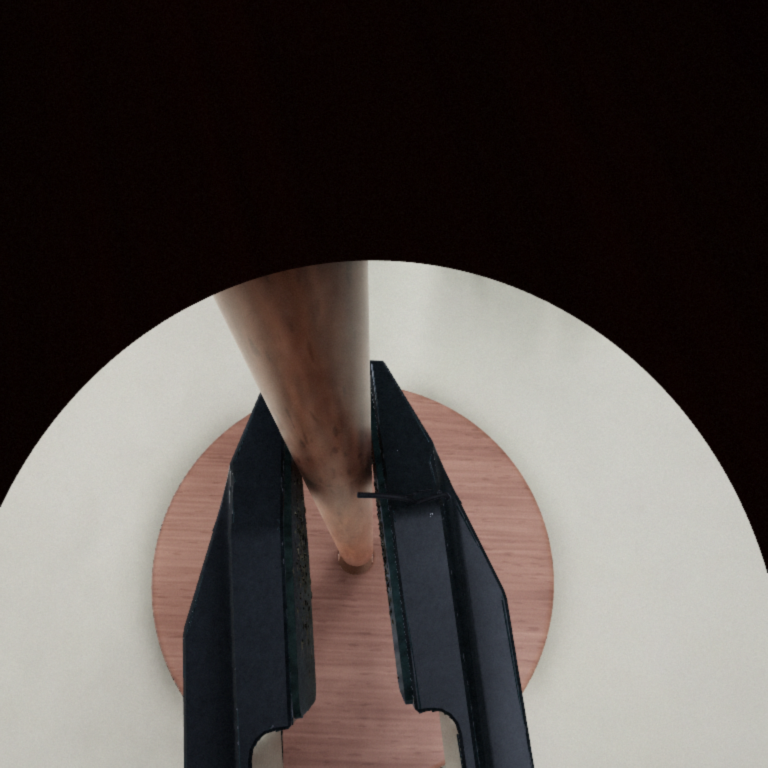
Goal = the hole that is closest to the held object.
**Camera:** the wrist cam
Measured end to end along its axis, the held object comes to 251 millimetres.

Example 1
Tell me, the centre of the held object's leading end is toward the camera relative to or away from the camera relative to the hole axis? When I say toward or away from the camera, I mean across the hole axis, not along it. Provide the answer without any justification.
Away
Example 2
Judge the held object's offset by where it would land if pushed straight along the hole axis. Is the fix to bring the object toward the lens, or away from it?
Toward the lens, 1.7 mm.
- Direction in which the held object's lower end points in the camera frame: [-0.01, 0.33, 0.94]
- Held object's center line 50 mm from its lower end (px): (352, 531)
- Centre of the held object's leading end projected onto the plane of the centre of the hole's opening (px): (356, 552)
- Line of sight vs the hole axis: 15 deg
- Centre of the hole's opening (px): (355, 556)
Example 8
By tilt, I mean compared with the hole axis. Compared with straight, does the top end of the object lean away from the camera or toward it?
toward
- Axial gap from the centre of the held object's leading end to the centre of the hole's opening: 3.9 mm
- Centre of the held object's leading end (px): (356, 549)
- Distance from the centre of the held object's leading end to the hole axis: 1.7 mm
